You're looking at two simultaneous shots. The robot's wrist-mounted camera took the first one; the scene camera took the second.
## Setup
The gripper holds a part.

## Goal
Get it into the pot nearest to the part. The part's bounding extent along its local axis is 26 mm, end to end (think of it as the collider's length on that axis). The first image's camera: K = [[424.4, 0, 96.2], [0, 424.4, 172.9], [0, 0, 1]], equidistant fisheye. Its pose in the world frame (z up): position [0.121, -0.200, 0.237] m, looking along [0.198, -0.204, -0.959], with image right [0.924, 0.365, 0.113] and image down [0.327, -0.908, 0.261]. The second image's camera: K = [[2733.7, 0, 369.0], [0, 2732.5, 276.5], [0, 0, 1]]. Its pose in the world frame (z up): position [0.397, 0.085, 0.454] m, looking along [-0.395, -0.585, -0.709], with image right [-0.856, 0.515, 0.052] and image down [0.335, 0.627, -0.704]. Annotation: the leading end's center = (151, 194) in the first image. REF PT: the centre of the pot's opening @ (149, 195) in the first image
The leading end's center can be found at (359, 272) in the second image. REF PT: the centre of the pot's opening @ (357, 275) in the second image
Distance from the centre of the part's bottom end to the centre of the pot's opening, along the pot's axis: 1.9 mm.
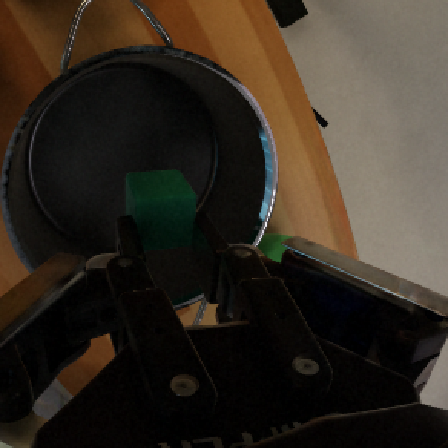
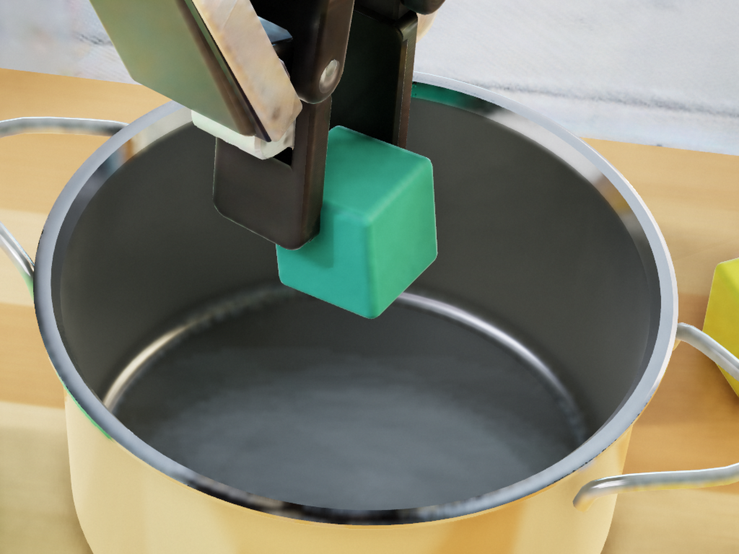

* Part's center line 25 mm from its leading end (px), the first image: (166, 223)
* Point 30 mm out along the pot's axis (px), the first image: (167, 220)
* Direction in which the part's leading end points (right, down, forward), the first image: [-0.11, -0.40, 0.91]
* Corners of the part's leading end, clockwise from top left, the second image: (276, 285), (344, 221), (441, 258), (374, 325)
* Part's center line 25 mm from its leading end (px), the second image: (351, 173)
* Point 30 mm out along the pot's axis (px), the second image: (364, 166)
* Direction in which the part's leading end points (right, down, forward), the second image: [0.06, 0.77, 0.64]
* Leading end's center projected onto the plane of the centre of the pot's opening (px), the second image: (358, 279)
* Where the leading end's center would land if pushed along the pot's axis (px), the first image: (150, 193)
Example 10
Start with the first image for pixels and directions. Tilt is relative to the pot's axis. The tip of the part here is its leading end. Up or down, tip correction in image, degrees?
Down 8°
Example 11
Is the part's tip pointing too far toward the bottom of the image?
No
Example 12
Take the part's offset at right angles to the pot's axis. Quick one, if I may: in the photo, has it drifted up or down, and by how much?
Up, 0.9 mm
